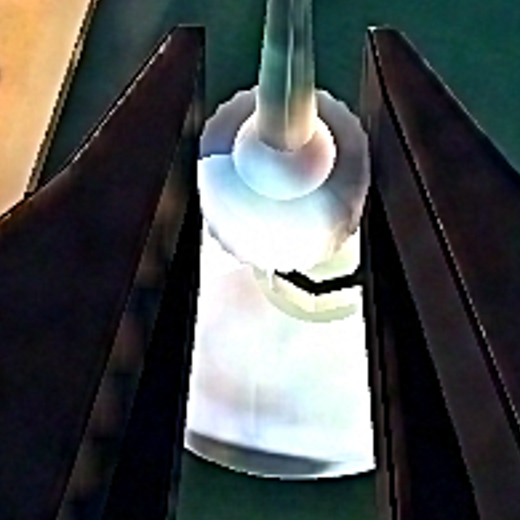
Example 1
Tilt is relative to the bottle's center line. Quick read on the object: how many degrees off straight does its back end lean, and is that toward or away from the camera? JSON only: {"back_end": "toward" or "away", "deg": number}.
{"back_end": "away", "deg": 2}
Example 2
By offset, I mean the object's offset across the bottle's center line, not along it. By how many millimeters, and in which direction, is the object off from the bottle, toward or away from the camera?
3.1 mm away from the camera
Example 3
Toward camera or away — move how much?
3.1 mm toward the camera.
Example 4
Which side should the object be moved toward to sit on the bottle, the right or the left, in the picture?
right
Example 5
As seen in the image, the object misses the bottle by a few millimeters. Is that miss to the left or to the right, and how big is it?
To the left, 4.3 mm
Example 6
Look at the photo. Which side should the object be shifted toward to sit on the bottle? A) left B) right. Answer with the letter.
B
